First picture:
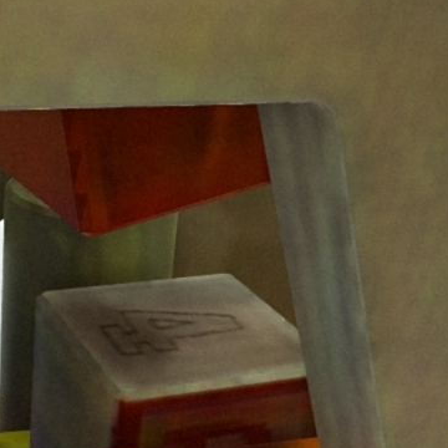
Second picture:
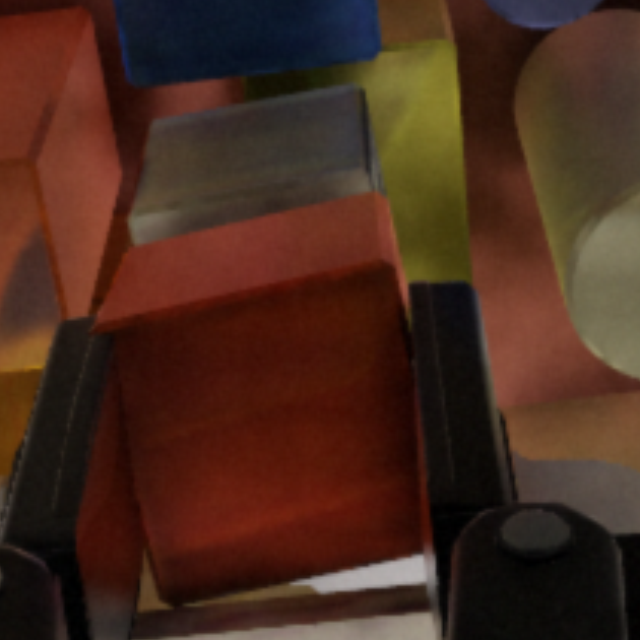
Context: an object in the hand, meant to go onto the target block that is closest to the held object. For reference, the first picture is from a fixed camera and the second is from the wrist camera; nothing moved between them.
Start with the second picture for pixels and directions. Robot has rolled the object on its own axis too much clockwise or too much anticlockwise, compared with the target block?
anticlockwise

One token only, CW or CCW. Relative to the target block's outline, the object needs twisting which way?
CW

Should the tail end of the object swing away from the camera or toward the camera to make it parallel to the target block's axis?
Away

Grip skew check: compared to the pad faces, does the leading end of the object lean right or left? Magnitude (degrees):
0°

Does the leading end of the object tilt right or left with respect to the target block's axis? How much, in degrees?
Right, 1°

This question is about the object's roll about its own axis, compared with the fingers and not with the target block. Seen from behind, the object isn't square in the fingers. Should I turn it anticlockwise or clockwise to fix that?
clockwise

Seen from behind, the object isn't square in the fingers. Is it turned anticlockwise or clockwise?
anticlockwise
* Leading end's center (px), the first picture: (149, 169)
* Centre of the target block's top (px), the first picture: (141, 330)
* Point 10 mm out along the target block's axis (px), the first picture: (148, 255)
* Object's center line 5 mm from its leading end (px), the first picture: (144, 128)
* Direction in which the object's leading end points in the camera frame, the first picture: [0.14, 0.88, 0.45]
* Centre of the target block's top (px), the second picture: (261, 259)
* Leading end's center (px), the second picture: (283, 343)
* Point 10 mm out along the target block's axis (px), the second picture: (259, 299)
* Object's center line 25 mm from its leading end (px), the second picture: (275, 426)
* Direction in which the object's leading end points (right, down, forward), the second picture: [0.03, -0.20, 0.98]
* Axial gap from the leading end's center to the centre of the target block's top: 19.7 mm
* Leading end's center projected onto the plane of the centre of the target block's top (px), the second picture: (286, 259)
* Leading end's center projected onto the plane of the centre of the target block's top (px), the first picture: (136, 320)
